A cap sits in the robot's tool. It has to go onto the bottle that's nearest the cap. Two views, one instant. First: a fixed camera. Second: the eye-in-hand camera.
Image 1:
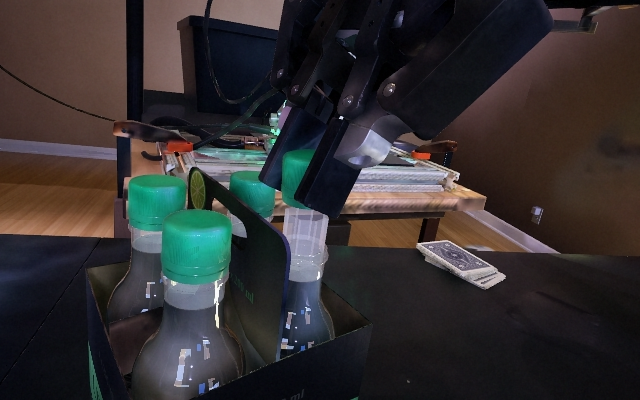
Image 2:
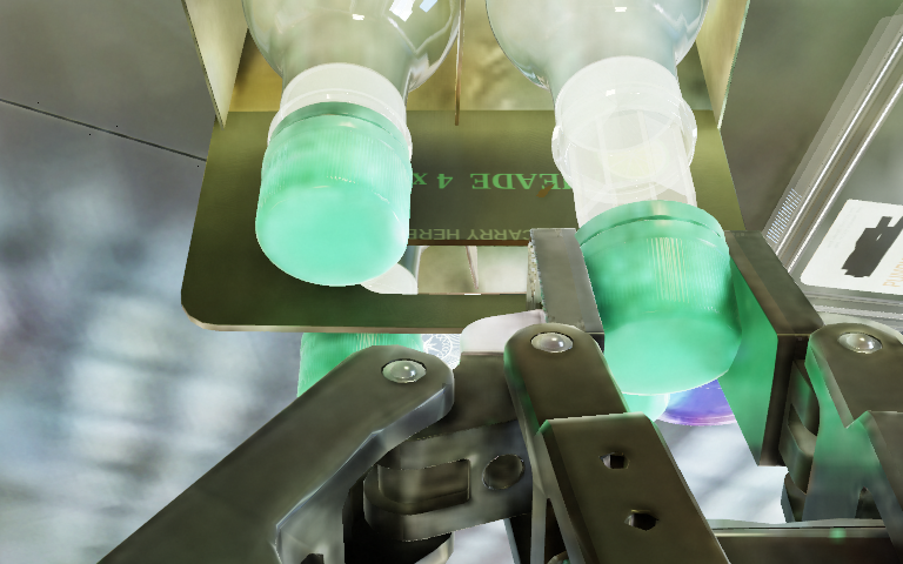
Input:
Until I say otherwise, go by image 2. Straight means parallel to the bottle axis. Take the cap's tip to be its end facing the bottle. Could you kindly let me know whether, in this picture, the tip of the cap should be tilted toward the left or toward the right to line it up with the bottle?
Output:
The tip should be tilted toward the left.
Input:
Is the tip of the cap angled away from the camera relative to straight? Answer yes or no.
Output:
no
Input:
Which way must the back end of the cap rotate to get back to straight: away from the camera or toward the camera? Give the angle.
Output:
Toward the camera, 5°
